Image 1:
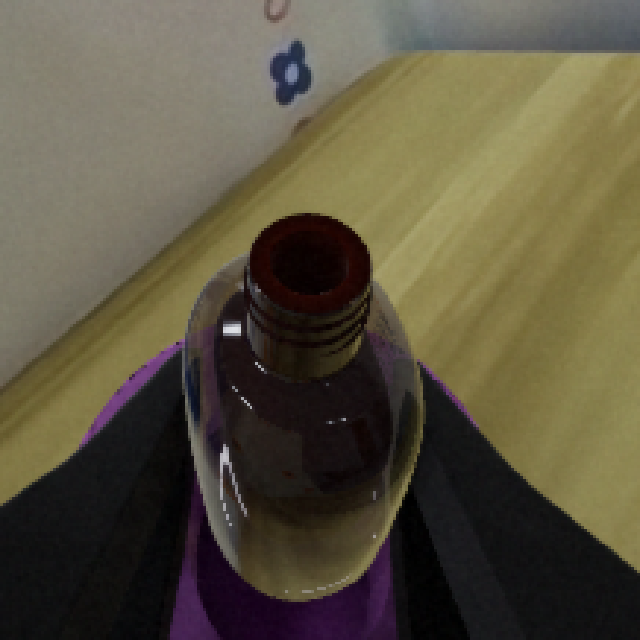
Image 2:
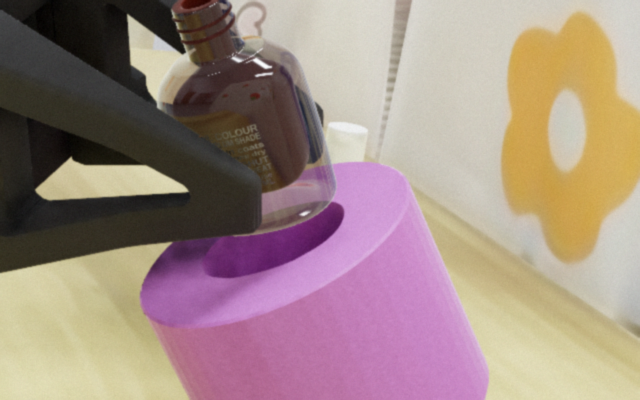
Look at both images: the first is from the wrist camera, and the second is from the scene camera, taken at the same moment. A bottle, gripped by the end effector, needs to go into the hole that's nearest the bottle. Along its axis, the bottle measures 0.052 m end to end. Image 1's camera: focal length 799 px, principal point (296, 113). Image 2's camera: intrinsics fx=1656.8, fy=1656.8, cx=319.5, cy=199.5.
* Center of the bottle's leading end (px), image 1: (291, 479)
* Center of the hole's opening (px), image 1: (286, 525)
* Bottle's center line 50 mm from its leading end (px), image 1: (308, 274)
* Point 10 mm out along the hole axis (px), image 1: (289, 507)
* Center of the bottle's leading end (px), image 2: (272, 207)
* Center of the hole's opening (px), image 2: (272, 238)
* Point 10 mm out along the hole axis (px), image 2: (255, 202)
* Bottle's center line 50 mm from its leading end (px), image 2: (201, 10)
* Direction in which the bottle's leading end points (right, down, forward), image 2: [0.29, 0.85, 0.45]
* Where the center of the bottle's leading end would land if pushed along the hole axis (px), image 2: (286, 237)
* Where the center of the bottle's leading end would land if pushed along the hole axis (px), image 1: (289, 495)

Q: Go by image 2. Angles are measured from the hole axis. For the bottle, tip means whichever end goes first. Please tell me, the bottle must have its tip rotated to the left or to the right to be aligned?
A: To the right.

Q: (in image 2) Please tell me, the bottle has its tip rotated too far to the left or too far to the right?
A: Too far to the left.

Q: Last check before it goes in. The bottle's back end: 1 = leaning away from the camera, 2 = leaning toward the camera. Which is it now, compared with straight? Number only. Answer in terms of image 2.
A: 2

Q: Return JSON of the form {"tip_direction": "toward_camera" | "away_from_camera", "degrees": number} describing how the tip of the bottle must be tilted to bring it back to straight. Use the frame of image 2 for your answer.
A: {"tip_direction": "toward_camera", "degrees": 4}

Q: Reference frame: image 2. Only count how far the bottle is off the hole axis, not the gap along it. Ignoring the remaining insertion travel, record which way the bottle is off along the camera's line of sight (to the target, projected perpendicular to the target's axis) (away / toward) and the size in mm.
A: Toward, 2.9 mm

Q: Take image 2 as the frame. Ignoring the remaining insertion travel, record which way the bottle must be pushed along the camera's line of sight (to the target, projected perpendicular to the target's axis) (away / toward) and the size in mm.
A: Away, 2.9 mm

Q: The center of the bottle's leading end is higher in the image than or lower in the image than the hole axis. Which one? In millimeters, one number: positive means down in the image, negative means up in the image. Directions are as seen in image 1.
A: -4.2

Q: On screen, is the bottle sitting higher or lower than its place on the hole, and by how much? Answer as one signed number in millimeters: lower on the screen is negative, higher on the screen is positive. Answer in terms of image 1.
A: +4.2 mm
